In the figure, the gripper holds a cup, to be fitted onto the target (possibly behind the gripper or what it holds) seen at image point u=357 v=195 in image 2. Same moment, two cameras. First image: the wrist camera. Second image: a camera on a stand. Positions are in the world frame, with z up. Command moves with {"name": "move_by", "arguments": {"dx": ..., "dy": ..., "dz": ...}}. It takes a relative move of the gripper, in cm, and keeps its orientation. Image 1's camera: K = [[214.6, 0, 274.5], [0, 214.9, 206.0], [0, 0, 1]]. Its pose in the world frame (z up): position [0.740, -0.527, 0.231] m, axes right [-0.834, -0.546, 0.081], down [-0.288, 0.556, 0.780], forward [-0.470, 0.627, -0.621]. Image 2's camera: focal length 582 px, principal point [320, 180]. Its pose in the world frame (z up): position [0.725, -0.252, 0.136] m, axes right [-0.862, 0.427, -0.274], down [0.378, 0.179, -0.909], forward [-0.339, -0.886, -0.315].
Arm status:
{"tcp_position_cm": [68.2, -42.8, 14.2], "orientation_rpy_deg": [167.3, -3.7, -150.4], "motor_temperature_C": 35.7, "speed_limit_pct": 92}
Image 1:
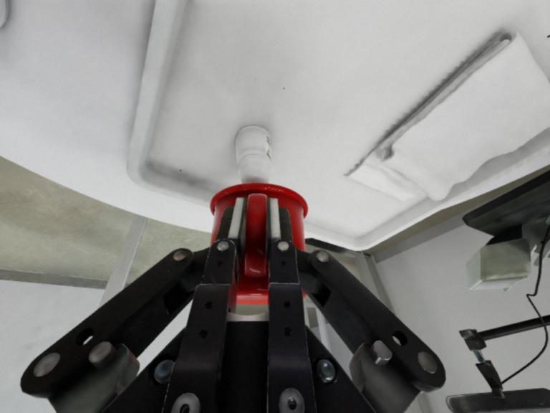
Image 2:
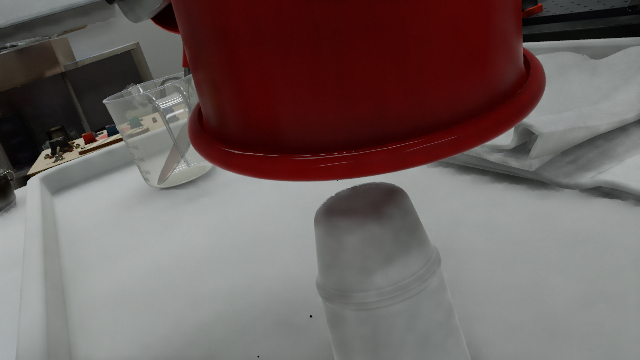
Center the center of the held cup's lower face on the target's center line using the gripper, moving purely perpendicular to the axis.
{"name": "move_by", "arguments": {"dx": 0.6, "dy": -0.5, "dz": 0.0}}
